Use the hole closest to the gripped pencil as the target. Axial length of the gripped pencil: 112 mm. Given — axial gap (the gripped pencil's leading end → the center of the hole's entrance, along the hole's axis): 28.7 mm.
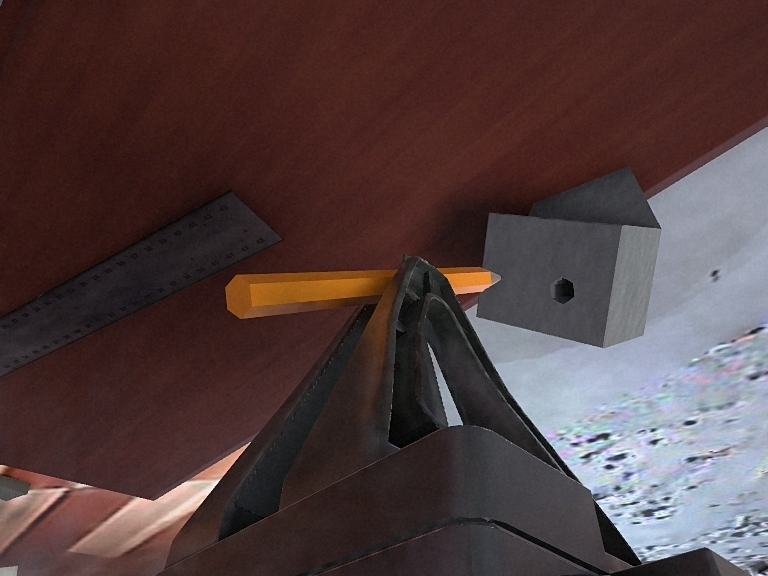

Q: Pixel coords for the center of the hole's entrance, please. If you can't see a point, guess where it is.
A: (562, 290)

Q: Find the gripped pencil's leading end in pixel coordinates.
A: (503, 277)

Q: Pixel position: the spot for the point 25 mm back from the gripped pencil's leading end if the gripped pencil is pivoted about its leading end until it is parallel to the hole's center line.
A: (461, 280)

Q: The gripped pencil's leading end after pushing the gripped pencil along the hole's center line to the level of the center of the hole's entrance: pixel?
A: (542, 274)

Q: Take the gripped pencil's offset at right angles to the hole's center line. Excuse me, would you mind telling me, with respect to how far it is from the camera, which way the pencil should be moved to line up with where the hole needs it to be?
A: Nearer the camera

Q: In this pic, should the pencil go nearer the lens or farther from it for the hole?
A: Nearer

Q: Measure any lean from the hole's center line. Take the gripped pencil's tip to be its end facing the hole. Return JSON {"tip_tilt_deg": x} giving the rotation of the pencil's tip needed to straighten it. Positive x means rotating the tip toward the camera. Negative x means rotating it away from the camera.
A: {"tip_tilt_deg": 6}

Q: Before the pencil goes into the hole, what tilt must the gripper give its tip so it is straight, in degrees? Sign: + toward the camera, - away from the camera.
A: +6°
